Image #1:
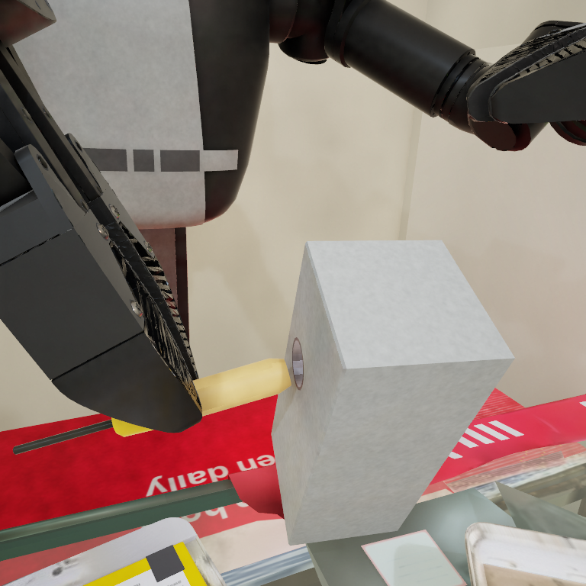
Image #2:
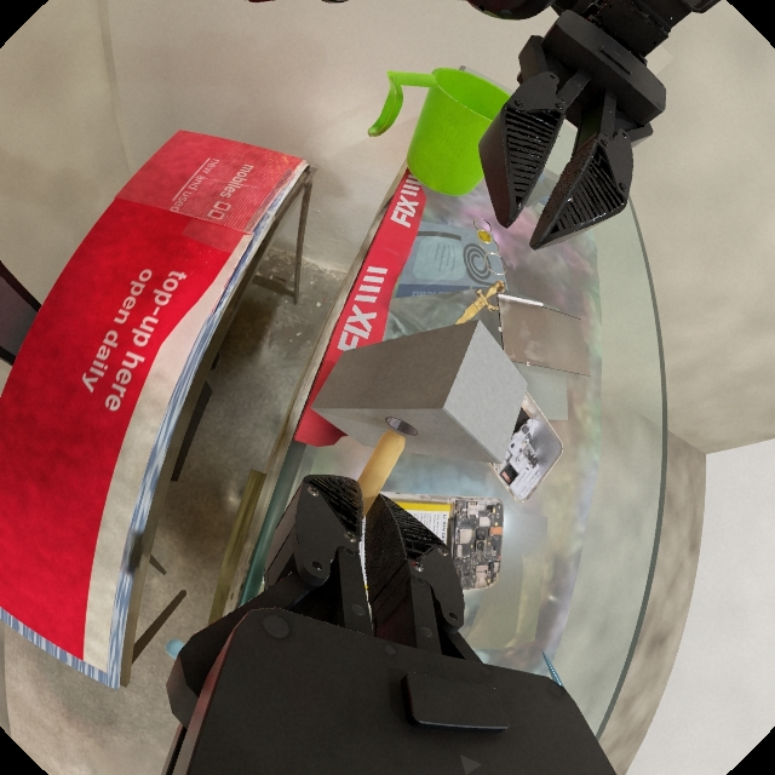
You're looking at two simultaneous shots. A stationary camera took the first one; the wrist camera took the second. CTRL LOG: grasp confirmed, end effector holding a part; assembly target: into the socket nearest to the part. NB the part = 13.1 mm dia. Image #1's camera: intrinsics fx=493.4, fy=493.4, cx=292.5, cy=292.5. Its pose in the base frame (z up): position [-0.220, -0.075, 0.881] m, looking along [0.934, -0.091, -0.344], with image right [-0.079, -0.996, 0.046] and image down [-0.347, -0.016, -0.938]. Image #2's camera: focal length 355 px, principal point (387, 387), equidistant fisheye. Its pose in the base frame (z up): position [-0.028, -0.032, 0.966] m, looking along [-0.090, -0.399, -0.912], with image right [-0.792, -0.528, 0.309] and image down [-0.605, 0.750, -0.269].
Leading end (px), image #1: (287, 372)
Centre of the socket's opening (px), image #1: (297, 363)
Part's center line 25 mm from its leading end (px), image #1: (219, 391)
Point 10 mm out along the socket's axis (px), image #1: (270, 365)
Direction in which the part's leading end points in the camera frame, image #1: [0.96, -0.26, 0.13]
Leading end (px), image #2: (397, 433)
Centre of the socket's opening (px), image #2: (401, 426)
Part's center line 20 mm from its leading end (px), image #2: (378, 467)
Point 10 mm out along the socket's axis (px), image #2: (393, 443)
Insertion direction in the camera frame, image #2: [0.42, -0.82, 0.38]
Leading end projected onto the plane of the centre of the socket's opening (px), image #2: (400, 427)
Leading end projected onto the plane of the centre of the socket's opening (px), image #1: (297, 371)

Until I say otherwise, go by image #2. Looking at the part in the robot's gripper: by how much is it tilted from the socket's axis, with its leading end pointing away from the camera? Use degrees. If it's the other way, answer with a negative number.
-14

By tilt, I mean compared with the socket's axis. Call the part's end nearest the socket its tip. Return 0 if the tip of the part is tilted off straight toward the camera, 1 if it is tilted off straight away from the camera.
0

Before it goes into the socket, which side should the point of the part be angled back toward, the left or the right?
It should be angled back toward the left.

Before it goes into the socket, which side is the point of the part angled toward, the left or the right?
It's angled toward the right.

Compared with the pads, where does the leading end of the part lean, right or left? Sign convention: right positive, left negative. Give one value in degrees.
0

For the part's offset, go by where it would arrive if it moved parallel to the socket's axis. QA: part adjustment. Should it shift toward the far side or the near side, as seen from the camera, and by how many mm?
Near side, 3 mm

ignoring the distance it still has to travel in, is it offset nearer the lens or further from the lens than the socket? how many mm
further from the lens, 3 mm

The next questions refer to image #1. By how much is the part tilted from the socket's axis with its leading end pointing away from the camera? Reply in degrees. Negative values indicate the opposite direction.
-7

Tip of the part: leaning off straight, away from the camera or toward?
Toward
